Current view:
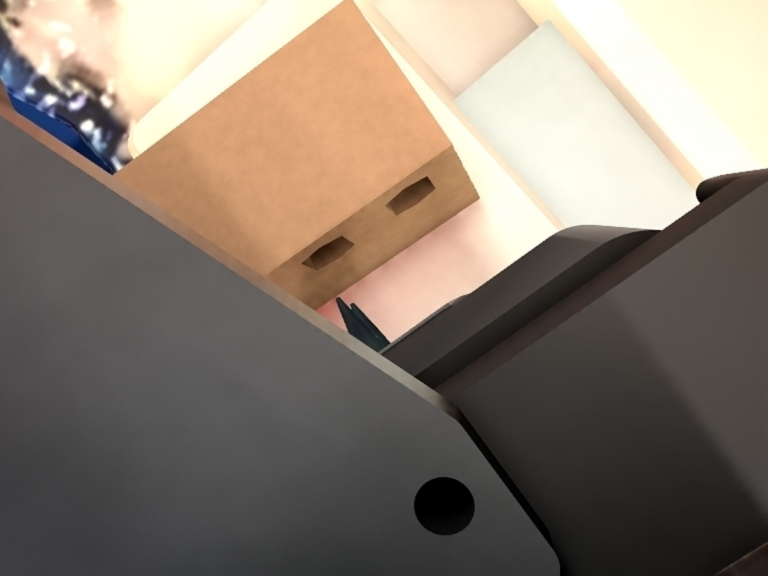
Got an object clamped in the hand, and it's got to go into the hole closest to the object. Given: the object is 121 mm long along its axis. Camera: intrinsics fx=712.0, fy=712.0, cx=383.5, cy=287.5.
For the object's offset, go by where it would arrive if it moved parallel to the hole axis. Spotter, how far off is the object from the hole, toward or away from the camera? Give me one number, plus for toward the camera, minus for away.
+3 mm

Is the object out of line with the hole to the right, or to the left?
left
